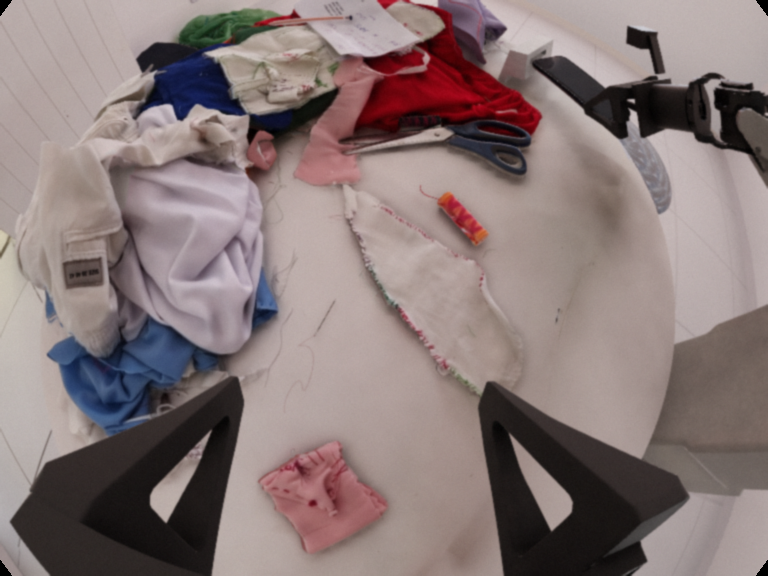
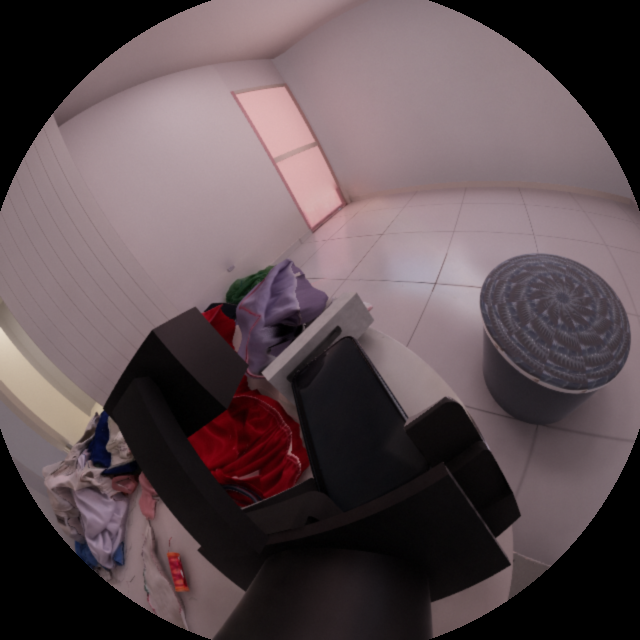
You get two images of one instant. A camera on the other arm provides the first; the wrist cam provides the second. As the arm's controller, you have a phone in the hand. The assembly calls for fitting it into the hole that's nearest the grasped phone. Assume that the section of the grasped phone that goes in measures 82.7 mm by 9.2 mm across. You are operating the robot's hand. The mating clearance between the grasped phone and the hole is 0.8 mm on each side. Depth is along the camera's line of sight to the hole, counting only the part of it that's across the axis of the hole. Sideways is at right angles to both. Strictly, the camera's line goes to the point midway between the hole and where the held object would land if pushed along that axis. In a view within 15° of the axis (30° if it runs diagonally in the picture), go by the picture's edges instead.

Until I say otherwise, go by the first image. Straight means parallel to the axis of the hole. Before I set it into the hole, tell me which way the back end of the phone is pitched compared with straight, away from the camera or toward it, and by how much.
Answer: Toward the camera by 20°
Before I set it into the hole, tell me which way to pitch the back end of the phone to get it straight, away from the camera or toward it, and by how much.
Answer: Away from the camera by 20°
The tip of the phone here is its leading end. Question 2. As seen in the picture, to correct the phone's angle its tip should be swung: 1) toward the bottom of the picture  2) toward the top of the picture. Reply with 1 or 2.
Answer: 1
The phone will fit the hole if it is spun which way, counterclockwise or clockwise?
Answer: clockwise
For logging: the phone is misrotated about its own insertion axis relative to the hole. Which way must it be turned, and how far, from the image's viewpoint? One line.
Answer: clockwise 6 degrees
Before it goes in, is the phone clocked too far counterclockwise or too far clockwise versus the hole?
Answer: counterclockwise
